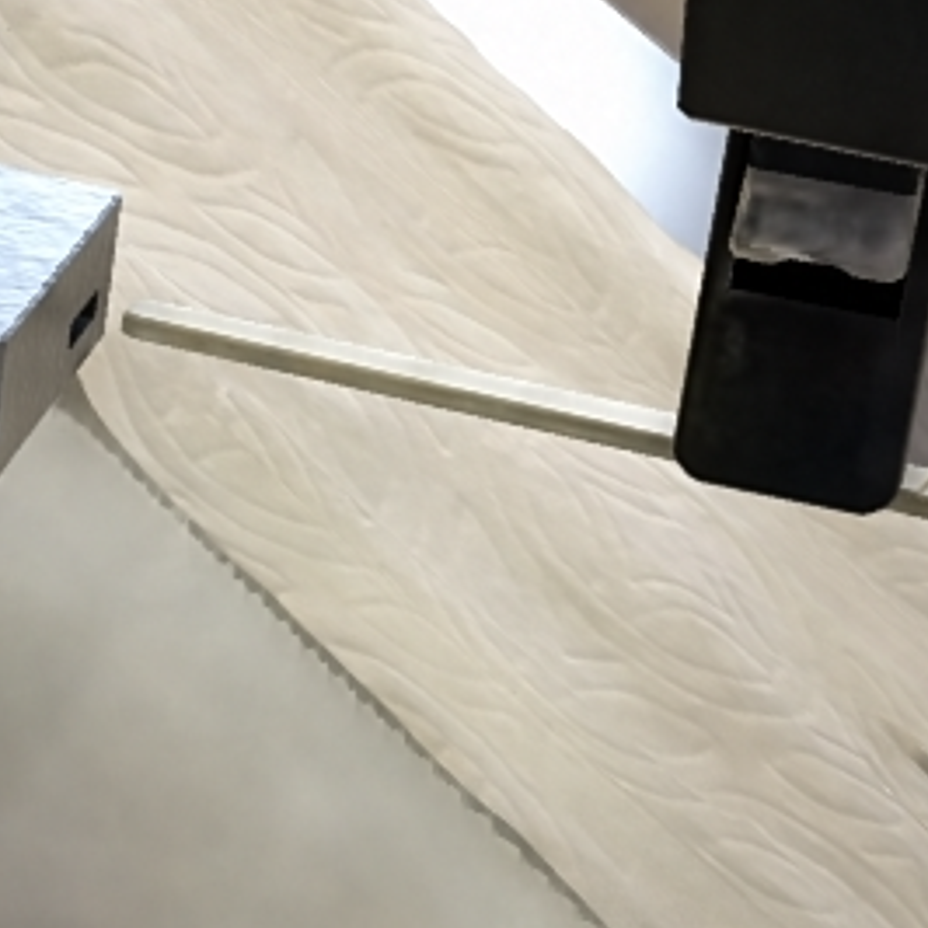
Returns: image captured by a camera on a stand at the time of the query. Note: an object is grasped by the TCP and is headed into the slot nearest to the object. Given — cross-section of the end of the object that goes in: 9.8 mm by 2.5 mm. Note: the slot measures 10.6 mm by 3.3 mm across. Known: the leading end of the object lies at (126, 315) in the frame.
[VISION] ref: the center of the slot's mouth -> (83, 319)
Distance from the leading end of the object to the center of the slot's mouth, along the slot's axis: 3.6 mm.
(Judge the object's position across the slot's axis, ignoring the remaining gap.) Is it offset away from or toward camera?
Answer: Away
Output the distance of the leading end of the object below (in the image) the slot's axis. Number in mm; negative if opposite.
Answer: -1.3
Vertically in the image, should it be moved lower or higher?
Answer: Lower
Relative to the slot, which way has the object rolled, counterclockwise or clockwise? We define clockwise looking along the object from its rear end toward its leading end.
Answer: Clockwise
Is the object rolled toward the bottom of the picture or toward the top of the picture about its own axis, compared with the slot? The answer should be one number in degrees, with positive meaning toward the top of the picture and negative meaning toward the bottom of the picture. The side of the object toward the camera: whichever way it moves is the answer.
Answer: 10.5
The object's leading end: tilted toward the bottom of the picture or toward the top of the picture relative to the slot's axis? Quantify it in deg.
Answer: 0.1° up
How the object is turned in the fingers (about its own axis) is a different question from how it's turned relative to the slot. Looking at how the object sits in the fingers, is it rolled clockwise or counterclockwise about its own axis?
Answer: Clockwise
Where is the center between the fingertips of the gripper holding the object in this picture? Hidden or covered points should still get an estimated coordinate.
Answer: (787, 462)
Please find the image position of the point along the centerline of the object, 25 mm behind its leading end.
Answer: (364, 368)
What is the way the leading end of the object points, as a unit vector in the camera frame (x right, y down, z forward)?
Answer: [-0.96, -0.21, 0.17]
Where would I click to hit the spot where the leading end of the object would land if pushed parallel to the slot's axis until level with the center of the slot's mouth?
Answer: (92, 308)
